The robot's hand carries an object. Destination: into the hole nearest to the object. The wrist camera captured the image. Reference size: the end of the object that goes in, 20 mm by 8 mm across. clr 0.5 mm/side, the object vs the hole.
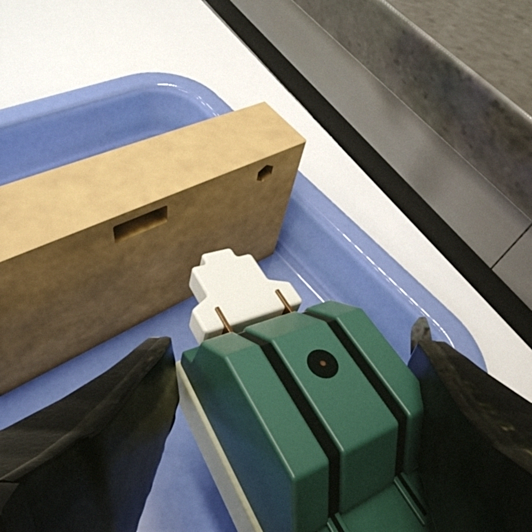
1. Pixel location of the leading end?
(214,259)

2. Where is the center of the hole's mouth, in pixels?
(141,224)

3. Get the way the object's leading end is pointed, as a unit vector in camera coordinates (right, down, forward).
[-0.49, -0.71, 0.51]

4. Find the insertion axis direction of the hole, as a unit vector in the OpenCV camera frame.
[-0.61, -0.69, 0.39]

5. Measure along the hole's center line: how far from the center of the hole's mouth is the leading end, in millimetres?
35.2 mm

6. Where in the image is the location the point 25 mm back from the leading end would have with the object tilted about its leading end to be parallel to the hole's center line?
(262,319)

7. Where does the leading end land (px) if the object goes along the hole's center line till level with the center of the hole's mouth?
(155,187)

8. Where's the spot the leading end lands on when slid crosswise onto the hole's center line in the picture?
(195,295)

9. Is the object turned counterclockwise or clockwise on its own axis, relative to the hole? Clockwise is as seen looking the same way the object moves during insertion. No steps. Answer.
clockwise

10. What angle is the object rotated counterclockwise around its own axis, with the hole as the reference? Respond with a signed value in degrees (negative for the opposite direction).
-8

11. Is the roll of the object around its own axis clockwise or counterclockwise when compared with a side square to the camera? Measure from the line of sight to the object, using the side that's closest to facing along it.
clockwise

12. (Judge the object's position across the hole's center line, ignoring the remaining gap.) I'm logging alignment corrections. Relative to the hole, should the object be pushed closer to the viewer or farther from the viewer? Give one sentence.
It should be pushed farther from the viewer.

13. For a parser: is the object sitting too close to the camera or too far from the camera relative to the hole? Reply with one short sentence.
It is too close to the camera.

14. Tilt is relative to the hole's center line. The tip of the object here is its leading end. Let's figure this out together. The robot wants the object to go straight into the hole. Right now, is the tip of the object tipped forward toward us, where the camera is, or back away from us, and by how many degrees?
Back away from us, 7 degrees.
